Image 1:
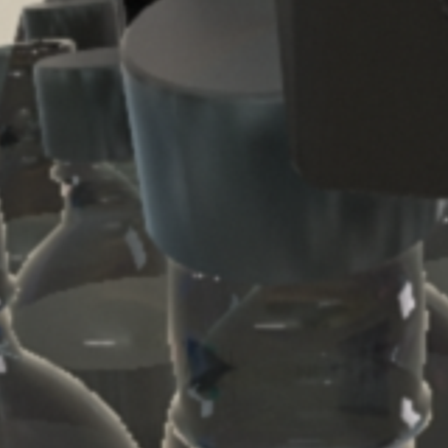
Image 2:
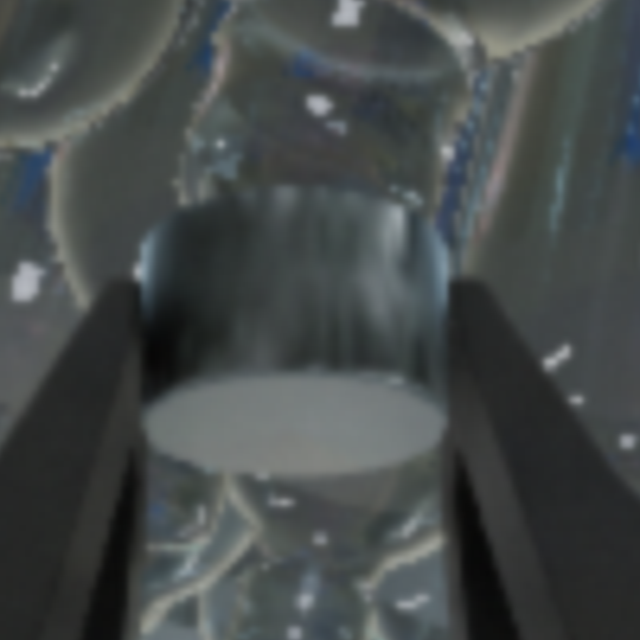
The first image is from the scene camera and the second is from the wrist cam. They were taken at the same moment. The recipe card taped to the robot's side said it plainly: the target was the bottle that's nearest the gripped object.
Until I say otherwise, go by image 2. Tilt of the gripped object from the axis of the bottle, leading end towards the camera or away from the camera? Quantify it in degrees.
Towards, 4°
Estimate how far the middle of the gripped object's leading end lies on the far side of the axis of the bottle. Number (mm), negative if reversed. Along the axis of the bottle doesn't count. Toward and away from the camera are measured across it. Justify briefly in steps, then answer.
Image 2: leading end at (292, 257), bottle at (299, 216)
Image 1: leading end at (292, 200), bottle at (293, 246)
Let g be the gap along the axis, d the offset away from image 2's camera, and s the offset to the right in image 2
s ≈ 0.5 mm
In image 2 it looks 3.8 mm out along the axis: 0.85 g + 0.53 d = 3.8
In image 1 it looks 0.2 mm across the axis (right is positive): -0.98 d + 0.19 s = 0.2
Solving: g = 4.5 mm, d = -0.1 mm
=> -0.1
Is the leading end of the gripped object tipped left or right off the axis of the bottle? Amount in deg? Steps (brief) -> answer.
Leading end at (292, 257)
10 mm back along its center line: (293, 357)
If it were straight, that would be at (265, 349)
The difference has a component of 29.3 px right
At about 11.11 px/mm, that's 29.3 / 11.11 = 2.6 mm
Its back end leans asin(2.6 / 10) = 15° that way, so its leading end points left
=> Left, 15°
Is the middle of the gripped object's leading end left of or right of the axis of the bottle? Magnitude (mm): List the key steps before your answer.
Leading end at (292, 257), bottle at (299, 216)
Gap along the axis ≈ 4.6 mm
Pushed straight on, it lands at (304, 217)
Its miss has a component of 5.4 px right
Scale that way ≈ 10.62 px/mm
Offset = 5.4 / 10.62 = 0.5 mm
=> Right, 0.5 mm
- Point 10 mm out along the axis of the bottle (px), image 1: (288, 140)
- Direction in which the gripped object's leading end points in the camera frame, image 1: [0.13, 0.73, 0.67]
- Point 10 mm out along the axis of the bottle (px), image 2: (272, 305)
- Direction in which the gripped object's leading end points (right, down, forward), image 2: [0.02, -0.92, 0.40]
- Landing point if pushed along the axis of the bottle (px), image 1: (294, 248)
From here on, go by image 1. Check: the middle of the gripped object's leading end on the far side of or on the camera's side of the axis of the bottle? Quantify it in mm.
Camera's side, 0.5 mm
